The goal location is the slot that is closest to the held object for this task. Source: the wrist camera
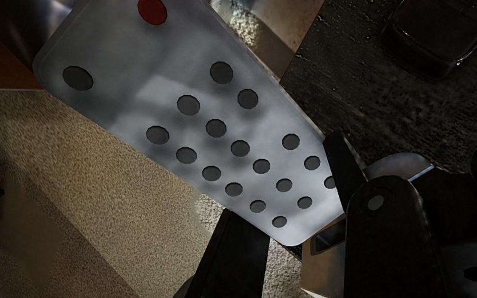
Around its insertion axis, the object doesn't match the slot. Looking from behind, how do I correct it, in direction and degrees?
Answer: Clockwise by 11°
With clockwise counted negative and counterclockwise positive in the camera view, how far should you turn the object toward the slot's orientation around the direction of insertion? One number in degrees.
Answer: -11°
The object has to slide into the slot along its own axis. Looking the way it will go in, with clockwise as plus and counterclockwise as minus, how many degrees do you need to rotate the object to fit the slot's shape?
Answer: +11°
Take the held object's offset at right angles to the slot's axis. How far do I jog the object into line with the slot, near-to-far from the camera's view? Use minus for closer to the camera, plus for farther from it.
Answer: +10 mm
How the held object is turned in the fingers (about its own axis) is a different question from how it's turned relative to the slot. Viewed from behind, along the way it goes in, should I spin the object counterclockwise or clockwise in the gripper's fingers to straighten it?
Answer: clockwise
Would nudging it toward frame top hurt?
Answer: No
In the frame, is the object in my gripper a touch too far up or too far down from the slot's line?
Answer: down
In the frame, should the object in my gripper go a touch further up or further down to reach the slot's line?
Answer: up
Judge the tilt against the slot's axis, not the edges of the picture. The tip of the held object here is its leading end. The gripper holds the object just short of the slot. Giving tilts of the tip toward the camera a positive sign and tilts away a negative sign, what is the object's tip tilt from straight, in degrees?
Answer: -8°
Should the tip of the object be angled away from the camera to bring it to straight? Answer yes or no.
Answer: no
